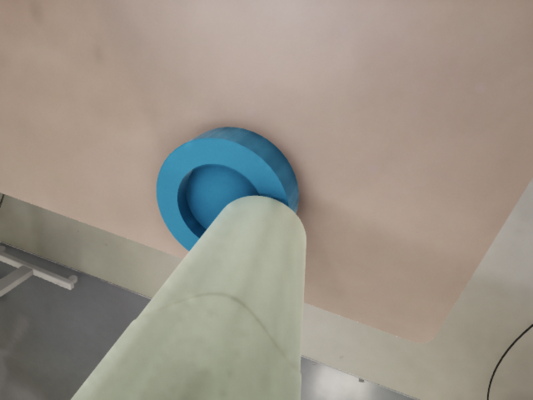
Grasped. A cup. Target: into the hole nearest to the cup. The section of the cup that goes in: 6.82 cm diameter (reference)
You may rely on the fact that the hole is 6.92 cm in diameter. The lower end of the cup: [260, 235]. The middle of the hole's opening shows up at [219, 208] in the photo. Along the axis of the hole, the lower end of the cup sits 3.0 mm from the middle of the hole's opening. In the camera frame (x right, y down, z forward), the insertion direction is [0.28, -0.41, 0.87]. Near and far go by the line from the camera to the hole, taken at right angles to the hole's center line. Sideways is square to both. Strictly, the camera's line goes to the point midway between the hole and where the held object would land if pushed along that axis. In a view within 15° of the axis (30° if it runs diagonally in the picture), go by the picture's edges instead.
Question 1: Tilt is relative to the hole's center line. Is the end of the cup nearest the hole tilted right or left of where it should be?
left
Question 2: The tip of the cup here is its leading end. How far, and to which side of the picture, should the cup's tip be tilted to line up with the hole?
6° to the right
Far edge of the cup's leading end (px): [238, 262]
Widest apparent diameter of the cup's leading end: 90 px
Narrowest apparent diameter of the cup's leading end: 74 px
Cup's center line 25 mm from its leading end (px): [252, 255]
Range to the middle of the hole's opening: 26.1 cm
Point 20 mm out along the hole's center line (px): [207, 220]
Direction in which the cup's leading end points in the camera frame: [0.19, -0.46, 0.87]
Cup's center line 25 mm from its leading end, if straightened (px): [249, 253]
